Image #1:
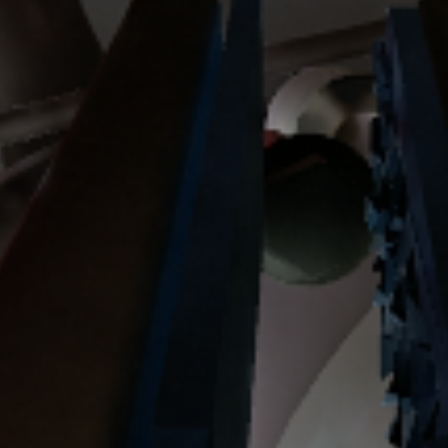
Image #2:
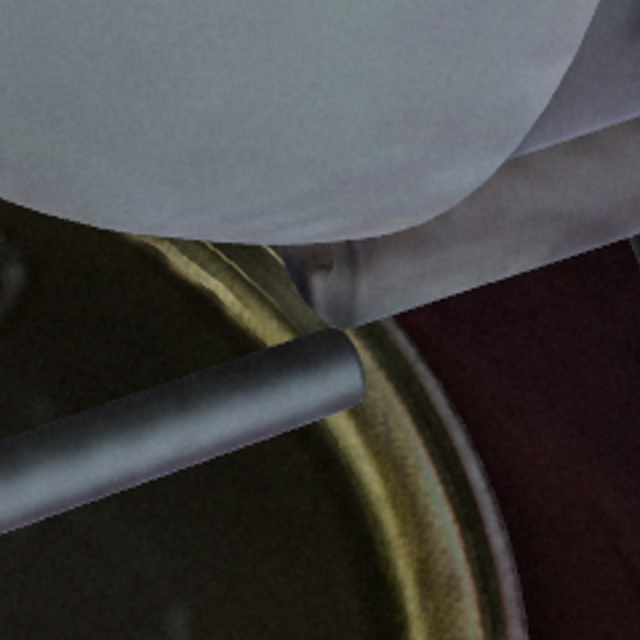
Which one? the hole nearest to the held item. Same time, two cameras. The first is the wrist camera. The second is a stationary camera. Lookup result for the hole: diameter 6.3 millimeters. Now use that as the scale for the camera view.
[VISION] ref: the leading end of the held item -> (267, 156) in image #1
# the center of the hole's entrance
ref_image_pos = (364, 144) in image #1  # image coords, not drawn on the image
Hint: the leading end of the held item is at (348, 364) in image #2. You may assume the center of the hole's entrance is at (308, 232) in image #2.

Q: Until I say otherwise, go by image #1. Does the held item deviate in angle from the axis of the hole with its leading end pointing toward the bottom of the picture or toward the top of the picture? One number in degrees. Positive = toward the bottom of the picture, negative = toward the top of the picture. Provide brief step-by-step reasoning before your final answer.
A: Leading end at (267, 156)
30 mm back along its center line: (300, 201)
If it were straight, that would be at (304, 190)
The difference has a component of 10.8 px toward the bottom of the picture
At about 12.15 px/mm, that's 10.8 / 12.15 = 0.9 mm
Its tail end leans asin(0.9 / 30) = 2° that way, so its leading end points toward the top of the picture
Final answer: -2
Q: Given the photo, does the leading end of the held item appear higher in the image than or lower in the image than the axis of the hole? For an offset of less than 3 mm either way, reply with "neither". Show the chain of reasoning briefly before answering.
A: Leading end at (267, 156), hole at (364, 144)
Gap along the axis ≈ 1.9 mm
Pushed straight in, it lands at (265, 155)
Its miss has a component of 9.5 px toward the bottom of the picture
Scale that way ≈ 9.4 px/mm
Offset = 9.5 / 9.4 = 1.0 mm
Final answer: neither
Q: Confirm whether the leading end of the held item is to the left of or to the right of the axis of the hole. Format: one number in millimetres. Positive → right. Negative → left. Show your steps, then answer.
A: Leading end at (267, 156), hole at (364, 144)
Gap along the axis ≈ 1.9 mm
Pushed straight in, it lands at (265, 155)
Its miss has a component of 99.2 px left
Scale that way ≈ 9.34 px/mm
Offset = 99.2 / 9.34 = 10.6 mm
Final answer: -10.6
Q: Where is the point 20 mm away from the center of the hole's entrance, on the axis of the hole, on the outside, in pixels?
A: (402, 162)
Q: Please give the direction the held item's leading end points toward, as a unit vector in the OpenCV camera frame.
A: [-0.16, -0.16, 0.97]
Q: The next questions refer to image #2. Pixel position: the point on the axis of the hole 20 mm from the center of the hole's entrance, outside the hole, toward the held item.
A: (56, 315)
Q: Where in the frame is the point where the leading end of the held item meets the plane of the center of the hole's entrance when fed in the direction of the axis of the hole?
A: (372, 356)
